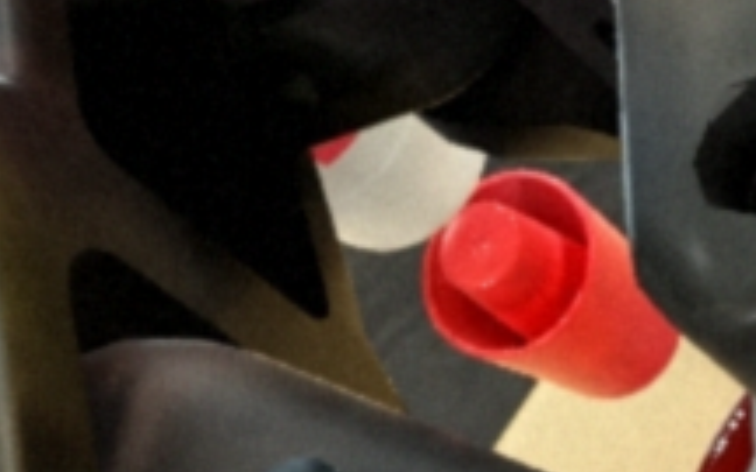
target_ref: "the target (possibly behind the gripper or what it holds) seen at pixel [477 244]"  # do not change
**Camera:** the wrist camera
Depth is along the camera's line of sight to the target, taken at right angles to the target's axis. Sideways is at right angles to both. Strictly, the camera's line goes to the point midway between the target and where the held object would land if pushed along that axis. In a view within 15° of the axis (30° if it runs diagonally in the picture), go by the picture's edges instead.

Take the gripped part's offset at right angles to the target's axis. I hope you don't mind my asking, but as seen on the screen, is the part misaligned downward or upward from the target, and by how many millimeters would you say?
Upward, 3.0 mm
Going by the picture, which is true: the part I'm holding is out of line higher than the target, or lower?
higher
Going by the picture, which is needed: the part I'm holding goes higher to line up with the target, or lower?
lower
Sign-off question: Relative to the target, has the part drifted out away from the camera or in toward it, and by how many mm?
In toward the camera, 1.7 mm
